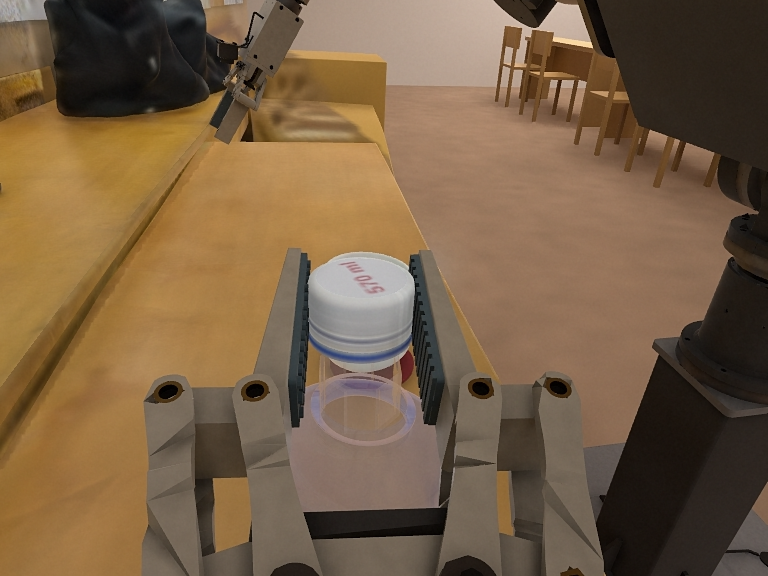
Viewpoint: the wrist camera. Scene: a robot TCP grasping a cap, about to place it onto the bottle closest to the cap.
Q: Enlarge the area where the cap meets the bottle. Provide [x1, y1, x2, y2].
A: [260, 220, 470, 430]
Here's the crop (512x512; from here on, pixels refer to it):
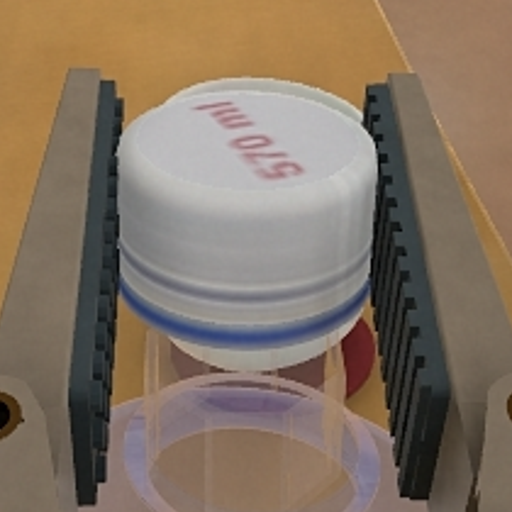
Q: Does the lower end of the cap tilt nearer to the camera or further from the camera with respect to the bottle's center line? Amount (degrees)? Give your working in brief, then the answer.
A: If it were straight, the cap would be seen about 55° from end-on
It's seen about 58° from end-on
Its upper end leans 58 - 55 = 3° further from the camera, so its lower end points nearer to the camera
Answer: Nearer, 3 degrees
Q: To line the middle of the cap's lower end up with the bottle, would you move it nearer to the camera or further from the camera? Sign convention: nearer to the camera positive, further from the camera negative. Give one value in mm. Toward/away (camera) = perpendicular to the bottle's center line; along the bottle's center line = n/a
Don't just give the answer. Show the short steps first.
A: Lower end at (244, 278), bottle at (243, 353)
Gap along the axis ≈ 8.8 mm
Pushed straight on, it lands at (243, 331)
Its miss has a component of 22.6 px further from the camera
Scale that way ≈ 4.55 px/mm
Offset = 22.6 / 4.55 = 5.0 mm
Answer: 5.0
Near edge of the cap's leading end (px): (243, 352)
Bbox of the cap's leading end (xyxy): [116, 216, 369, 352]
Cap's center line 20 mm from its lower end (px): (248, 144)
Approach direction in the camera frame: [-0.03, 0.87, 0.49]
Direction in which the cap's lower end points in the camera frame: [-0.04, 0.89, 0.45]
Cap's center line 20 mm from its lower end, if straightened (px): (246, 147)
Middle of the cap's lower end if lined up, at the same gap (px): (243, 299)
